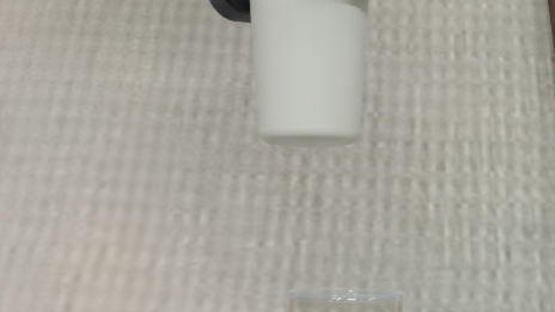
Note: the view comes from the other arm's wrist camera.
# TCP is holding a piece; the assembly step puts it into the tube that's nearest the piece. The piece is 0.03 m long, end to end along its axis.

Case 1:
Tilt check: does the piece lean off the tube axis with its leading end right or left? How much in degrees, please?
0°

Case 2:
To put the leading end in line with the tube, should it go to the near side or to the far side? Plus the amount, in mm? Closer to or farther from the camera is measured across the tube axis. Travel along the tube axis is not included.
Can't tell exactly from this view: somewhere between 0 mm and 13 mm to the far side. A closer look or another angle would help.

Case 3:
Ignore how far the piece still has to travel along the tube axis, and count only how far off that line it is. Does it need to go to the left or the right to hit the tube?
right

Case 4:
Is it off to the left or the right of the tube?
left

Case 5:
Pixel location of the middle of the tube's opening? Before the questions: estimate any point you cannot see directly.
(346, 291)

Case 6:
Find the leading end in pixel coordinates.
(309, 142)

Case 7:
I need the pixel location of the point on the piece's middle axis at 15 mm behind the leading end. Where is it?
(309, 41)

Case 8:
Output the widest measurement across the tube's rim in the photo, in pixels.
102

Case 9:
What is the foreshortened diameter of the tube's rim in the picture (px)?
7

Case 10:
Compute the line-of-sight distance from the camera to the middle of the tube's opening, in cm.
14.3 cm

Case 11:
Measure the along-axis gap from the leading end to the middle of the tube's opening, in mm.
24

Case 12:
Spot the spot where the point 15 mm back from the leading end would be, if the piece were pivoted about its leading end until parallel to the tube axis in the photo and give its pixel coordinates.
(309, 41)

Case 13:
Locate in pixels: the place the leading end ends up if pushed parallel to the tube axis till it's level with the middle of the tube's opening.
(308, 291)

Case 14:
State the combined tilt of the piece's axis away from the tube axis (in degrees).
1
